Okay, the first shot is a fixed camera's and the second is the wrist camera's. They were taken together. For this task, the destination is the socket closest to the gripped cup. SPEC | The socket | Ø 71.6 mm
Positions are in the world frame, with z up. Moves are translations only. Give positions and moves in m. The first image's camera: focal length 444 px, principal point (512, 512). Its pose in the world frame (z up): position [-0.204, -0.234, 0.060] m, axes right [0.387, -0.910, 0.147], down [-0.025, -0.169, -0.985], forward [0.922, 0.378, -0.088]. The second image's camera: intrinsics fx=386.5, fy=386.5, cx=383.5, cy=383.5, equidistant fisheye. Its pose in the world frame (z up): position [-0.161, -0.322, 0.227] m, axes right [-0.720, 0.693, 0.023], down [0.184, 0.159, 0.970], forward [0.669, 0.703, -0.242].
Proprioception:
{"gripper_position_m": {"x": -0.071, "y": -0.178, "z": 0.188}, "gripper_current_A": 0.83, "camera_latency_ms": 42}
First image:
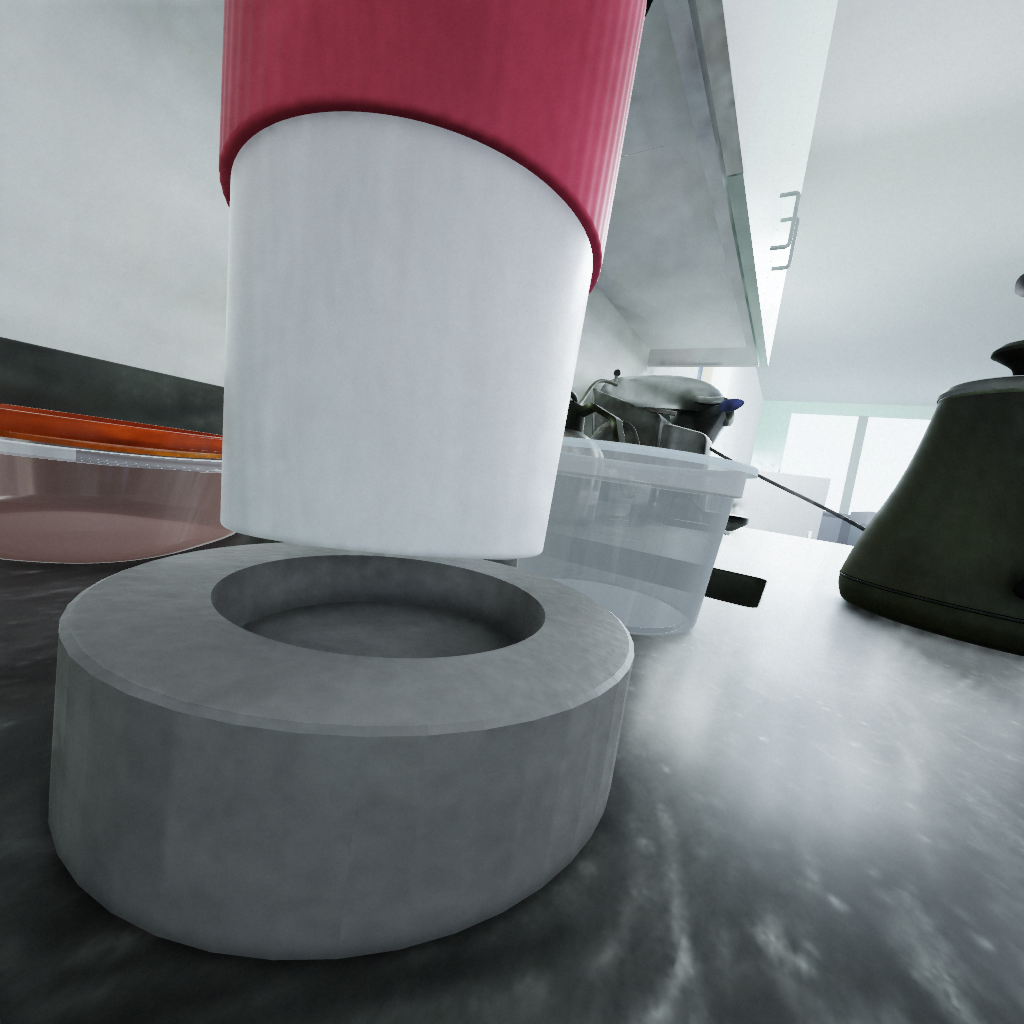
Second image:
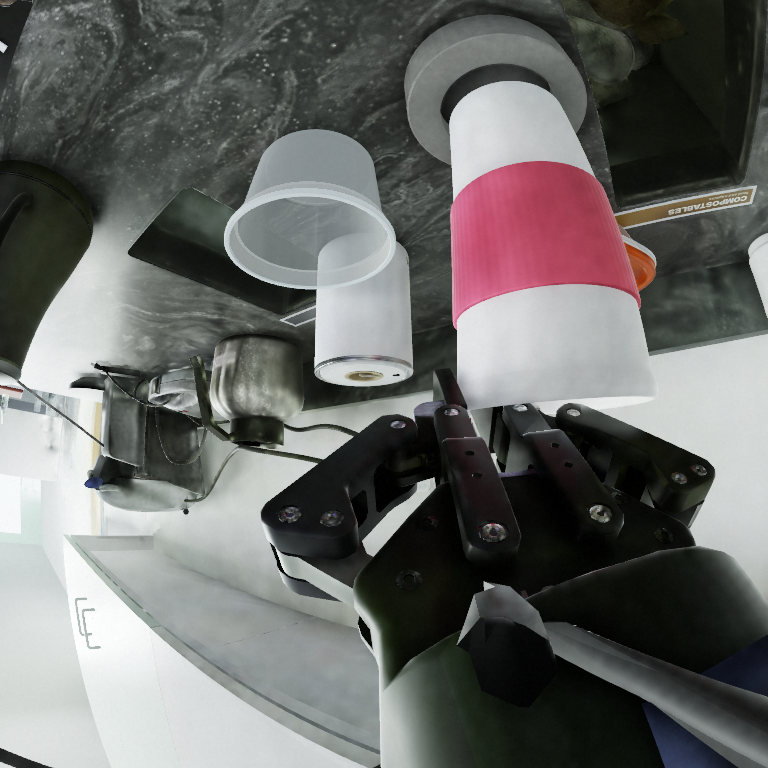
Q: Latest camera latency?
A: 42 ms
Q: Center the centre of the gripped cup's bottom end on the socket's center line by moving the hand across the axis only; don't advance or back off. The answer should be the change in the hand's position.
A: {"x": 0.002, "y": 0.000, "z": 0.000}
